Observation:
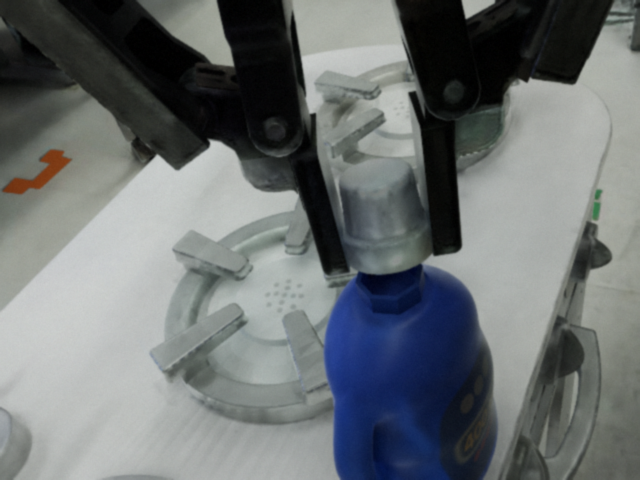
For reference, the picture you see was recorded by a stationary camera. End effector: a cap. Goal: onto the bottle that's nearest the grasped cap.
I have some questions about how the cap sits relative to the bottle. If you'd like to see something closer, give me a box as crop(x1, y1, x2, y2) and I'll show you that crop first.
crop(250, 120, 490, 360)
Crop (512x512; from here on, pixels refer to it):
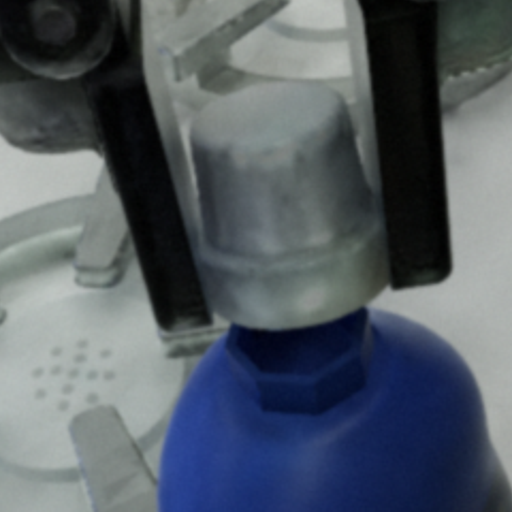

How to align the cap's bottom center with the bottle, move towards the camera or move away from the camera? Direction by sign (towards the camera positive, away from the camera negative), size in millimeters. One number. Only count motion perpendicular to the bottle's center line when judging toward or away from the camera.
-1

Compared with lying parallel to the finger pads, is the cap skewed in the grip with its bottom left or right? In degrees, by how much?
Right, 1 degree

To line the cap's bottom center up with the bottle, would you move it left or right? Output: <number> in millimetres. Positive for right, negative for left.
-2

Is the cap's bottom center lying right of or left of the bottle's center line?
Right

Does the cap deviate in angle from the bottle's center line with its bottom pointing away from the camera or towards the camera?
Towards

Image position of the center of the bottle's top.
(296, 327)

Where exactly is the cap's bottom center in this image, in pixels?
(299, 278)

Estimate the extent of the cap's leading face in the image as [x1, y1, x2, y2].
[205, 228, 397, 333]

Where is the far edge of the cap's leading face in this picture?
(289, 231)

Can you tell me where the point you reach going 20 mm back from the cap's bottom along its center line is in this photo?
(270, 138)

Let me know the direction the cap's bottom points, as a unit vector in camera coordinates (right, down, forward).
[0.23, 0.85, 0.48]

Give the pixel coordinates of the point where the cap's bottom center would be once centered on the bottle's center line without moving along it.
(284, 275)

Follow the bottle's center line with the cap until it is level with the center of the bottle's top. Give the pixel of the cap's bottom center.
(310, 331)
